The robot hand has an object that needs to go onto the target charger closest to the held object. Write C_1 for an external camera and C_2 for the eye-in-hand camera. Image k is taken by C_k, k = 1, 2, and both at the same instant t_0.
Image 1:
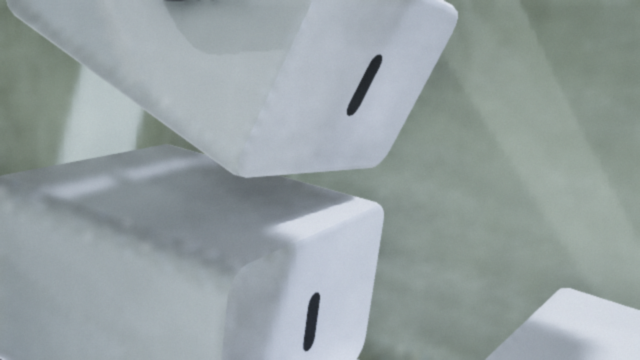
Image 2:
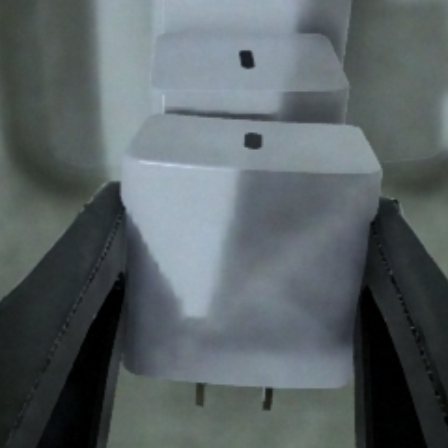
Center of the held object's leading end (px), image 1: [204, 97]
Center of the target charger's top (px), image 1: [195, 189]
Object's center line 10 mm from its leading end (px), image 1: [233, 31]
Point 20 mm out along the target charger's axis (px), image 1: [207, 48]
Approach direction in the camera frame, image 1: [-0.12, 0.96, 0.26]
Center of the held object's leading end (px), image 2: [247, 220]
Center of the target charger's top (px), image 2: [247, 176]
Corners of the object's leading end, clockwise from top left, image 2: [152, 110], [356, 123], [333, 311], [147, 299]
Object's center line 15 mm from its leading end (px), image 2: [244, 257]
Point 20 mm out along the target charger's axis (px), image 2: [256, 243]
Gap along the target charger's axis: 13.1 mm
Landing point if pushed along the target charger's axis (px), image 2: [242, 178]
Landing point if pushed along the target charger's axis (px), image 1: [196, 187]
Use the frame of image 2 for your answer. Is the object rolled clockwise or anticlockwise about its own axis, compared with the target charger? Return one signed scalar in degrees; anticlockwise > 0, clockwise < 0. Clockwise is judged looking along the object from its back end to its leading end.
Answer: -1
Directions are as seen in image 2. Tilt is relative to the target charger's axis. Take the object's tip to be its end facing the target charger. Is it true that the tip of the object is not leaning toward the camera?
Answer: Yes
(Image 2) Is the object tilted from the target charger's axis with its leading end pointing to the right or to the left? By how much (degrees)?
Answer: 4° right
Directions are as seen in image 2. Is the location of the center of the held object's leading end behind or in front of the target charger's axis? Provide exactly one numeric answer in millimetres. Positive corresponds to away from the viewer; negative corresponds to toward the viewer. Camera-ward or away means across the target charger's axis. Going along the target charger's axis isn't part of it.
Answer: 0.4
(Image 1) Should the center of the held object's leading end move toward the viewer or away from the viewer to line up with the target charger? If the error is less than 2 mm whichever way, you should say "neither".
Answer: neither
